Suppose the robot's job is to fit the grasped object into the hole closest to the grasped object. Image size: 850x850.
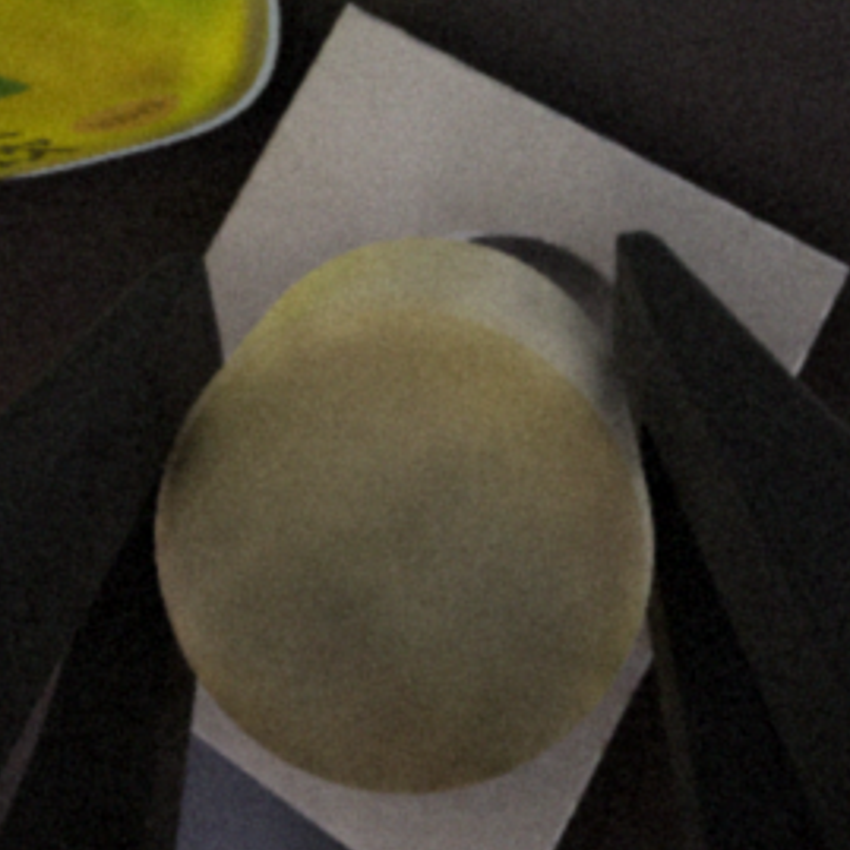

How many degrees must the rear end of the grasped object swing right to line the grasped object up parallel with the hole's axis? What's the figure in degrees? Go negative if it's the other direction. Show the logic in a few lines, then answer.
Leading end at [424, 443]
20 mm back along its center line: [400, 550]
If it were straight, that would be at [368, 473]
The difference has a component of 30.5 px right
At about 14.63 px/mm, that's 30.5 / 14.63 = 2.1 mm
Its rear end leans asin(2.1 / 20) = 6° that way, so its leading end points left
Answer: -6

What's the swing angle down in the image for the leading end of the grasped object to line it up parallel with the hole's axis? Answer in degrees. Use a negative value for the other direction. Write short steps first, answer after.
Leading end at [424, 443]
20 mm back along its center line: [400, 550]
If it were straight, that would be at [368, 473]
The difference has a component of 76.9 px down in the image
At about 15.86 px/mm, that's 76.9 / 15.86 = 4.8 mm
Its rear end leans asin(4.8 / 20) = 14° that way, so its leading end points up in the image
Answer: 14

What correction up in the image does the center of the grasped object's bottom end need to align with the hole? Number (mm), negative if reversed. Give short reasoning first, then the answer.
Leading end at [424, 443], hole at [486, 406]
Gap along the axis ≈ 36.4 mm
Pushed straight in, it lands at [487, 408]
Its miss has a component of 2.2 px down in the image
Scale that way ≈ 9.52 px/mm
Offset = 2.2 / 9.52 = 0.2 mm
Answer: 0.2
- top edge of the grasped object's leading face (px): [420, 236]
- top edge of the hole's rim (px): [484, 228]
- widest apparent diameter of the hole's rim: 365 px
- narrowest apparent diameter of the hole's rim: 344 px
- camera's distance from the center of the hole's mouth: 14.6 cm
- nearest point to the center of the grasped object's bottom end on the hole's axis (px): [422, 439]
